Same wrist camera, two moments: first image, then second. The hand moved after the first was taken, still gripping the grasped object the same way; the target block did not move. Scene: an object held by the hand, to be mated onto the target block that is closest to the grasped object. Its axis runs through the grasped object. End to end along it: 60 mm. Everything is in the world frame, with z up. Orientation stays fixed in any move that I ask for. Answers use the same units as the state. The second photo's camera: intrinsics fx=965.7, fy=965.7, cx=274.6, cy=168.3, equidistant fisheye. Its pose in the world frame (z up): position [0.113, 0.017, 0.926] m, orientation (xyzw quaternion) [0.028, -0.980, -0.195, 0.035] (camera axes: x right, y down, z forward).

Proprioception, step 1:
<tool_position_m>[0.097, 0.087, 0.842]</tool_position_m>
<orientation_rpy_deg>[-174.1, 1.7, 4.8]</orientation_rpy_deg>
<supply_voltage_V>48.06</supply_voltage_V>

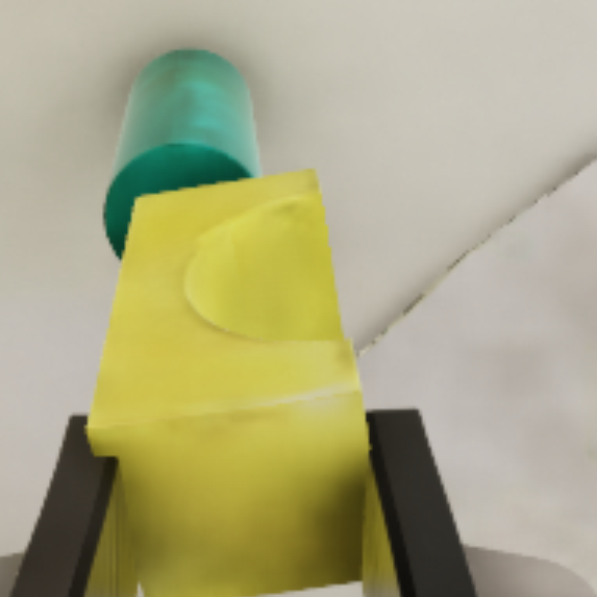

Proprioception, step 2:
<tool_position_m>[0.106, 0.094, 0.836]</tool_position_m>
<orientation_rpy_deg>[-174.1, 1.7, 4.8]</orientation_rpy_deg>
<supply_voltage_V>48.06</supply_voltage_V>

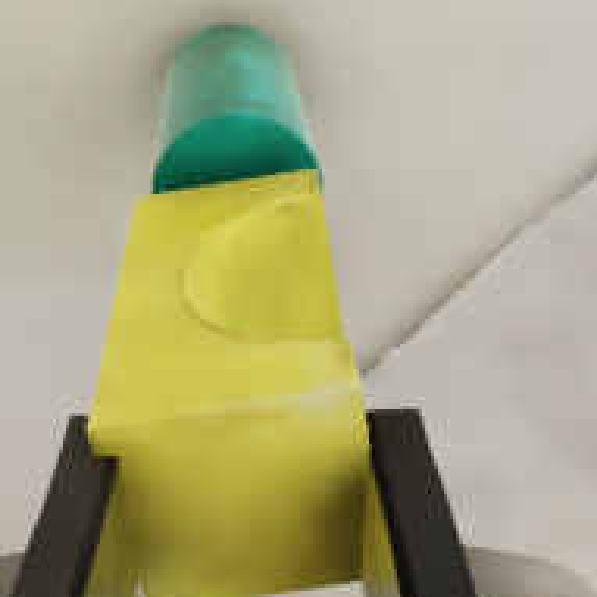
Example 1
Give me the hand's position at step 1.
[0.097, 0.087, 0.842]
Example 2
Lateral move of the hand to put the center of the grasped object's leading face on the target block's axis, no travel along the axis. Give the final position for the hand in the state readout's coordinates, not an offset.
[0.107, 0.084, 0.836]
